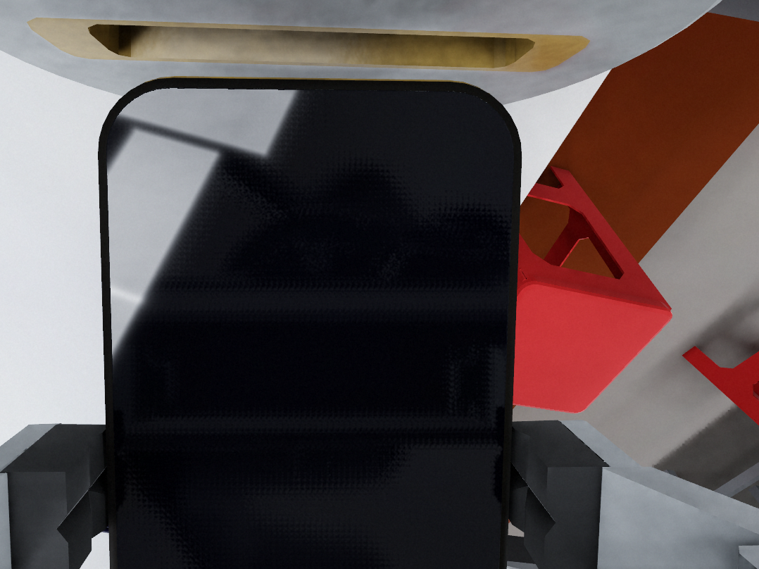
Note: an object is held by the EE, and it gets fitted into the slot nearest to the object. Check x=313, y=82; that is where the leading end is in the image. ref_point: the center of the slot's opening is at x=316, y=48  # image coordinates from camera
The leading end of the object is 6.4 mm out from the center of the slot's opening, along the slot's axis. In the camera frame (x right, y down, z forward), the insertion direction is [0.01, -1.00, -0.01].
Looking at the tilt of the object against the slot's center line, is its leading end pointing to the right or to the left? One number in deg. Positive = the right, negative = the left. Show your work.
Leading end at x=313, y=82
50 mm back along its center line: x=312, y=362
If it were straight, that would be at x=309, y=368
The difference has a component of 2.1 px to the right
At about 5.6 px/mm, that's 2.1 / 5.6 = 0.4 mm
Its rear end leans asin(0.4 / 50) = 0° that way
Final answer: 0

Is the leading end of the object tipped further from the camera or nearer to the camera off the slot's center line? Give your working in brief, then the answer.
If it were straight, the object would be seen about 72° from end-on
It's seen about 75° from end-on
Its rear end leans 75 - 72 = 3° further from the camera, so its leading end points nearer to the camera
Final answer: Nearer

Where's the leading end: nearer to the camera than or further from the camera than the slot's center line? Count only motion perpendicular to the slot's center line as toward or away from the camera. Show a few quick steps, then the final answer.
Leading end at x=313, y=82, slot at x=316, y=48
Gap along the axis ≈ 6.4 mm
Pushed straight in, it lands at x=313, y=44
Its miss has a component of 3.5 px nearer to the camera
Scale that way ≈ 2.28 px/mm
Offset = 3.5 / 2.28 = 1.5 mm
Final answer: Nearer

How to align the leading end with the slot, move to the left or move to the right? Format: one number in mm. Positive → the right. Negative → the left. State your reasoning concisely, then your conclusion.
Leading end at x=313, y=82, slot at x=316, y=48
Gap along the axis ≈ 6.4 mm
Pushed straight in, it lands at x=313, y=44
Its miss has a component of 2.6 px to the left
Scale that way ≈ 5.7 px/mm
Offset = 2.6 / 5.7 = 0.5 mm
Final answer: 0.5

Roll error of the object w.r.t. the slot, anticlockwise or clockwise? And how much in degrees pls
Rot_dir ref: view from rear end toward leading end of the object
1° anticlockwise
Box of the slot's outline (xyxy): [78, 23, 543, 68]
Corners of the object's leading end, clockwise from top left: x=134, y=71, x=487, y=77, x=468, y=91, x=156, y=86
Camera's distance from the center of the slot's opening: 8.5 cm
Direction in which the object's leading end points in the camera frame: [0.01, -1.00, -0.07]
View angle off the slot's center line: 68°
